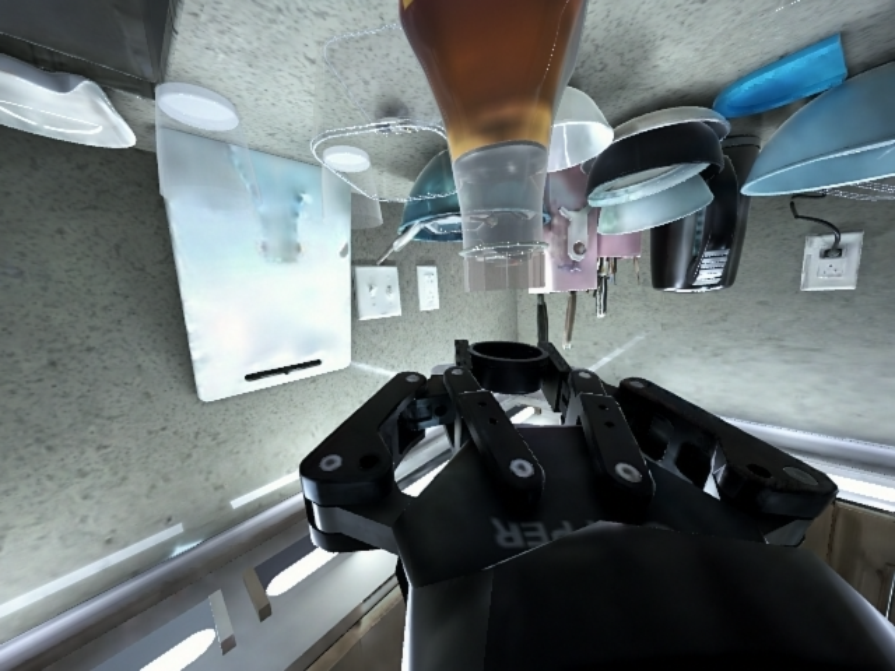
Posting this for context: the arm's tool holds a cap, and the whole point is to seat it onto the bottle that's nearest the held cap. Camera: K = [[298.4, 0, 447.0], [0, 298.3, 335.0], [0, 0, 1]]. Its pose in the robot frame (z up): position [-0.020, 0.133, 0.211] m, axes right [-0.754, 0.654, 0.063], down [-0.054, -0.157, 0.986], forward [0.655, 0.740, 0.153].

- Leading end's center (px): x=507, y=349
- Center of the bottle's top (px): x=504, y=289
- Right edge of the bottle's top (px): x=545, y=287
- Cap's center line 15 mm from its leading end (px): x=505, y=376
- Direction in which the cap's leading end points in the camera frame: [0.02, -0.98, -0.21]
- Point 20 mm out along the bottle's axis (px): x=505, y=333
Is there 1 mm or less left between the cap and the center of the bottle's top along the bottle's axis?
No
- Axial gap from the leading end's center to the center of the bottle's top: 30.8 mm
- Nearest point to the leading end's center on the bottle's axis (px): x=506, y=355
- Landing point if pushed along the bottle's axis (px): x=505, y=289
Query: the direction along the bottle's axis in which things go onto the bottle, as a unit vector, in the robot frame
[0.00, 0.00, -1.00]
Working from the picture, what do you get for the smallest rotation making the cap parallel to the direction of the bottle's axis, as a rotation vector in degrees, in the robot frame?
[-1, -6, 0]
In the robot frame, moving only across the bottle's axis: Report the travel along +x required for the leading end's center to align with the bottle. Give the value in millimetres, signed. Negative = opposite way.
-7.0
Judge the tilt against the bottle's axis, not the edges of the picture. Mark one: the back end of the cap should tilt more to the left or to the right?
right
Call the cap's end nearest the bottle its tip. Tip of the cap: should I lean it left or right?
Left.
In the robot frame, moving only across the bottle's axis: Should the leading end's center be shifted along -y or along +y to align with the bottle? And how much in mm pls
-y, 12.6 mm
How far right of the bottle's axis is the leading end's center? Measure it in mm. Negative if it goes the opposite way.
0.2
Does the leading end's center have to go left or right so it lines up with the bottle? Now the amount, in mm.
Left, 0.2 mm
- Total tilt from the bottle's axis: 6°
